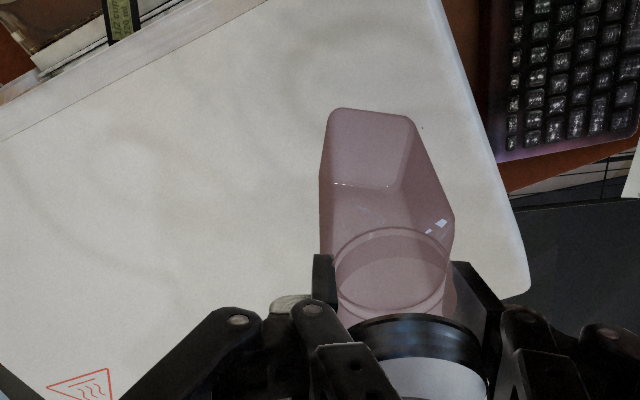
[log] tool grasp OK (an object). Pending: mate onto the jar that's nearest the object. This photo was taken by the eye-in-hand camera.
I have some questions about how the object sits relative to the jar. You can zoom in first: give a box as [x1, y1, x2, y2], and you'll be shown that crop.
[270, 130, 540, 400]
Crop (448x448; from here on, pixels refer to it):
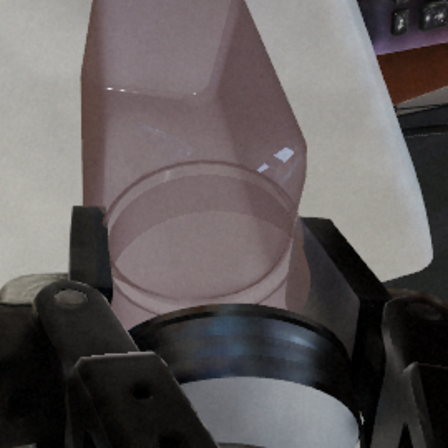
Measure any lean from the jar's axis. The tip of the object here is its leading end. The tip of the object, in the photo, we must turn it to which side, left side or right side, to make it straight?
left
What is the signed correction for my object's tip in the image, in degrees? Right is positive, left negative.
-2°
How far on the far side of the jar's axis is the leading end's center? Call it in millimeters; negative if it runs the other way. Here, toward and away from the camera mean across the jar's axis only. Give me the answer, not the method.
8
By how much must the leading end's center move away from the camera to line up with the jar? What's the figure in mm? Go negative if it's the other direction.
-8
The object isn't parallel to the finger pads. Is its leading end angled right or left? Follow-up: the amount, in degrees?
right, 1°
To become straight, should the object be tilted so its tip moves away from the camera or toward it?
It should be tilted so its tip moves away from the camera.
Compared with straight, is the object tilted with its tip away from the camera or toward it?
It's tilted with its tip toward the camera.
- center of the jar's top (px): (209, 290)
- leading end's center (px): (221, 376)
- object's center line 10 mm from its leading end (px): (227, 430)
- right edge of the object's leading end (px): (350, 366)
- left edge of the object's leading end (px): (97, 385)
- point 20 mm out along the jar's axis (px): (221, 378)
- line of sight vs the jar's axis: 45°
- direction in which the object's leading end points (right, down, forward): [0.03, -0.67, 0.74]
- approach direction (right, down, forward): [0.03, -0.53, 0.85]
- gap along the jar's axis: 13 mm
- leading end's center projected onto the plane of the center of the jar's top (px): (212, 320)
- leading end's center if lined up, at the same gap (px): (217, 345)
